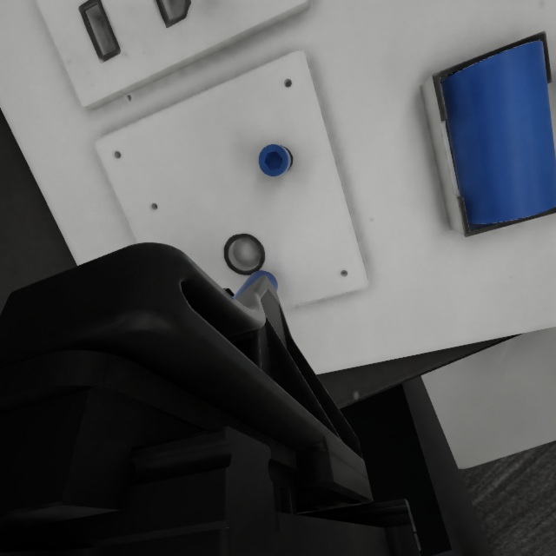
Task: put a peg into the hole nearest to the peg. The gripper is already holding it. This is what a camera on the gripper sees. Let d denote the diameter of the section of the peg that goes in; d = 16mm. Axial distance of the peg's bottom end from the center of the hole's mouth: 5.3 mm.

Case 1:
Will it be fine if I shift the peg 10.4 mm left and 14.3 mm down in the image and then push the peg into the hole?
No. That move goes the wrong way. Move the peg 10.4 mm left and 14.3 mm up in the image. Then push it straight in.
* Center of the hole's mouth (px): (244, 254)
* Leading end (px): (262, 285)
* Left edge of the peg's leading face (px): (247, 284)
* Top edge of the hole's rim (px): (243, 238)
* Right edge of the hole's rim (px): (260, 255)
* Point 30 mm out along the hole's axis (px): (226, 270)
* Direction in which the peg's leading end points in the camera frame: [0.15, -0.28, 0.95]
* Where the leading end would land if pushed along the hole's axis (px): (264, 282)
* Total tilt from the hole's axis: 1 degree
